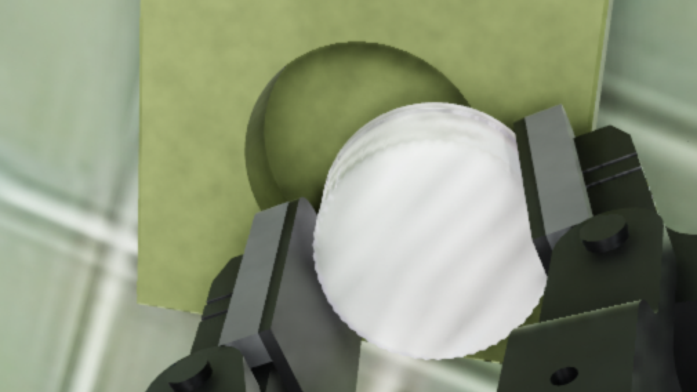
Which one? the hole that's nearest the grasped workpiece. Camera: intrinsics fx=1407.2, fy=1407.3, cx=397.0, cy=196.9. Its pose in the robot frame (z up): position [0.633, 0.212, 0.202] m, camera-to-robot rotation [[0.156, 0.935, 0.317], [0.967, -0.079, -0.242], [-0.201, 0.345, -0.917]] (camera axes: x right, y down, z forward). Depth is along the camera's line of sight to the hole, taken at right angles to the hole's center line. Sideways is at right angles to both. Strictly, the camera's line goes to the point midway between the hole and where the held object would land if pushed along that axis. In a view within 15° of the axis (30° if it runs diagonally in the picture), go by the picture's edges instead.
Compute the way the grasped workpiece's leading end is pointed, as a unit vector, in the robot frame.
[-0.05, -0.15, -0.99]

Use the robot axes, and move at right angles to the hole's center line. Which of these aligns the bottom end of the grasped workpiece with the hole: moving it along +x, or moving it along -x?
-x

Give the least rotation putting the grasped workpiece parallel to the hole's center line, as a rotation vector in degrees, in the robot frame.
[8, -3, 0]

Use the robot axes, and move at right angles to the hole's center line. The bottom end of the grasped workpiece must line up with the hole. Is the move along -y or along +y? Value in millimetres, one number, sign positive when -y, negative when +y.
9.8

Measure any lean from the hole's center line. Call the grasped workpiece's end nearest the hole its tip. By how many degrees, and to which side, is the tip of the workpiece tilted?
8° to the left

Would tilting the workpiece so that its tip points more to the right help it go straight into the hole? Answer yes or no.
yes

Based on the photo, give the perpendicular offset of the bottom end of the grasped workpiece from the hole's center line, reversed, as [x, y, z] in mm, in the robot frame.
[-6.7, -9.8, 0.0]
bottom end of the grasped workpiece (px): [435, 209]
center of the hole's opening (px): [364, 163]
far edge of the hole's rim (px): [309, 259]
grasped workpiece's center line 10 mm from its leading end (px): [433, 238]
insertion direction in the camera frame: [0.20, -0.34, 0.92]
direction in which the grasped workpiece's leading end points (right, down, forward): [0.05, -0.37, 0.93]
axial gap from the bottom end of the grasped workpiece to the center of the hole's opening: 2.7 mm
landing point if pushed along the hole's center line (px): [438, 202]
